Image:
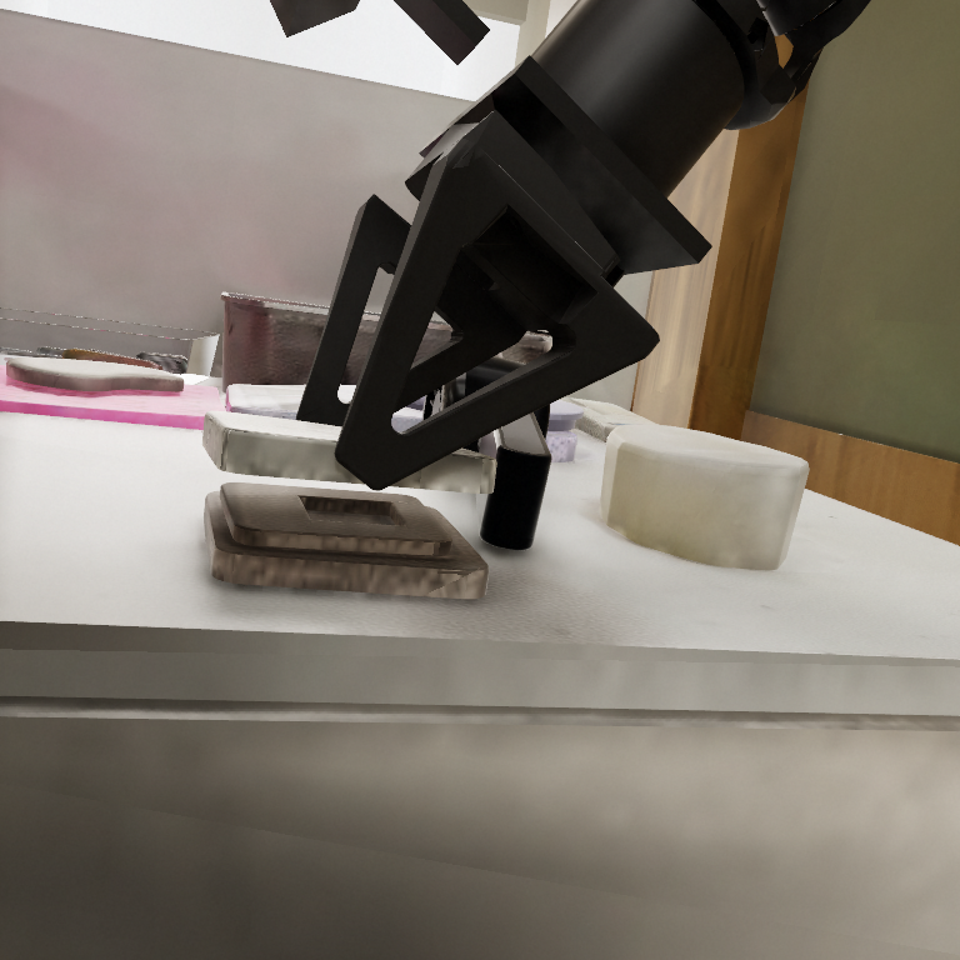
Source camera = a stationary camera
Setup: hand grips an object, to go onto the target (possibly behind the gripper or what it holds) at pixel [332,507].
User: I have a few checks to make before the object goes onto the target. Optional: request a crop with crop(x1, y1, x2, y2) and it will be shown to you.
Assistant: crop(170, 230, 650, 710)
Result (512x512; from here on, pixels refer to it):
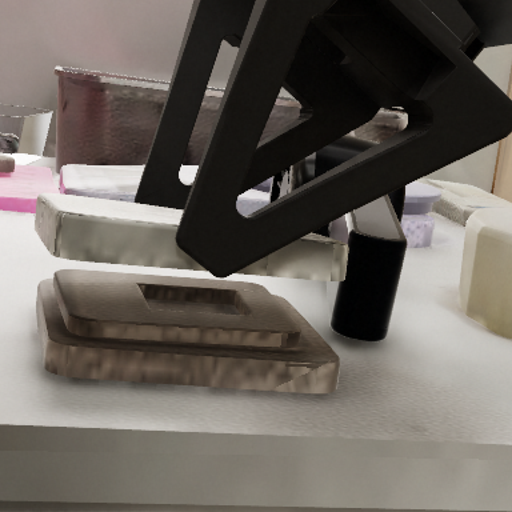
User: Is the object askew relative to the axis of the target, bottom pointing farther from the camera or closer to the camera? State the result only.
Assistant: Closer
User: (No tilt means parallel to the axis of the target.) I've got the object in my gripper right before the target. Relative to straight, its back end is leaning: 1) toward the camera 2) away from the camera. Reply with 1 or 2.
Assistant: 2
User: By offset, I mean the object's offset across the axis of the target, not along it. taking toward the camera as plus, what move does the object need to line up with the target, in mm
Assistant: -26 mm
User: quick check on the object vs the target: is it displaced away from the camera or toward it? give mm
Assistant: toward the camera, 26 mm
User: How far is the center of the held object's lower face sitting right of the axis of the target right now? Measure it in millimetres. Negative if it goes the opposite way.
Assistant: 3
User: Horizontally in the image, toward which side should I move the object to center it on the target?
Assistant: The left.
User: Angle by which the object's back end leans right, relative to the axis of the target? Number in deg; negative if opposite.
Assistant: -1
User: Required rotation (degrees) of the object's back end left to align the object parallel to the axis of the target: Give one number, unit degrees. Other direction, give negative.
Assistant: -1
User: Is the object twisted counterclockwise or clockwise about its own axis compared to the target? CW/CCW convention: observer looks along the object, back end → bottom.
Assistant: Counterclockwise
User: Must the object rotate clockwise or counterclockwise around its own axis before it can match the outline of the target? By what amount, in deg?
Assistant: Clockwise, 4 deg
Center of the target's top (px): (173, 296)
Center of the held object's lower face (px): (189, 252)
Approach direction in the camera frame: [-0.14, 0.98, 0.17]
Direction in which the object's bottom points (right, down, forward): [-0.11, 0.99, 0.10]
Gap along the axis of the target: 18 mm
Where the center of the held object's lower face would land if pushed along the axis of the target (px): (181, 318)
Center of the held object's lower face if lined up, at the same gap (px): (180, 235)
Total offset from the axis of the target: 26 mm
